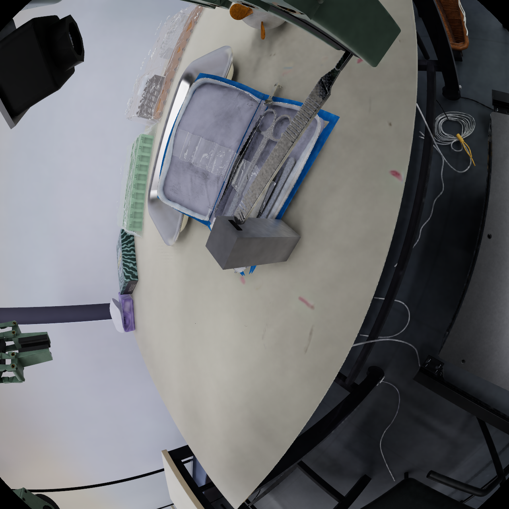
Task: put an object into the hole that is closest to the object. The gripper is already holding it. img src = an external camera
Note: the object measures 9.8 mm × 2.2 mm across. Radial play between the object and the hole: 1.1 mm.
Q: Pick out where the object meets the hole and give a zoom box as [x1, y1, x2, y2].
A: [190, 150, 290, 250]
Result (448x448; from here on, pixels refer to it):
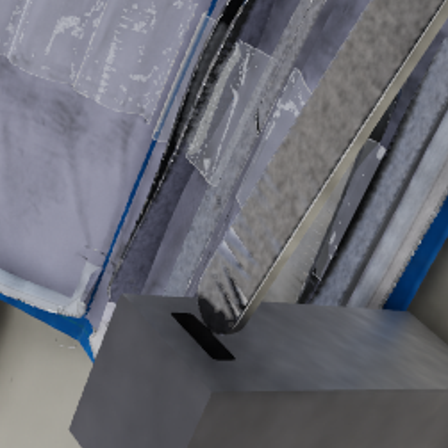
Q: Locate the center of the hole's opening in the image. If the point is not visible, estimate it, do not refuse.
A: (202,335)
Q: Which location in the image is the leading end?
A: (209,323)
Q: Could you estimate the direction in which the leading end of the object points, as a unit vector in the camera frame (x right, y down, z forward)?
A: [-0.45, 0.57, 0.69]
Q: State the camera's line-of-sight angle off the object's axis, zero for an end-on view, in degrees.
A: 50
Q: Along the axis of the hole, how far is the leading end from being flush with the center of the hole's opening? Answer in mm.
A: 2.2 mm
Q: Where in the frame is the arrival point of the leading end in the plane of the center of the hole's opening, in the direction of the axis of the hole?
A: (203,336)
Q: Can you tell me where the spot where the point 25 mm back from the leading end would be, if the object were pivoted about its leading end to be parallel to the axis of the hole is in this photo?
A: (281,163)
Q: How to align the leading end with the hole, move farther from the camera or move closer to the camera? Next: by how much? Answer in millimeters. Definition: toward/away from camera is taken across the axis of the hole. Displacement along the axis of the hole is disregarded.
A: 0.1 mm farther
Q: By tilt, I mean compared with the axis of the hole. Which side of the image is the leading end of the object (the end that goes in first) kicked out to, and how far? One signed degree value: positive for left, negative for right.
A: 6°
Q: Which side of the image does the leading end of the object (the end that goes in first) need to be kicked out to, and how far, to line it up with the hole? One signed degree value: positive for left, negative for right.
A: -6°
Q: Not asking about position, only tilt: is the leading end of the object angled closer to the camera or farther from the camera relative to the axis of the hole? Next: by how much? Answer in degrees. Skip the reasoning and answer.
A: 16 deg farther
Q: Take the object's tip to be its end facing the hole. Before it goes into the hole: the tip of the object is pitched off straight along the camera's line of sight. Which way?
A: Away from the lens
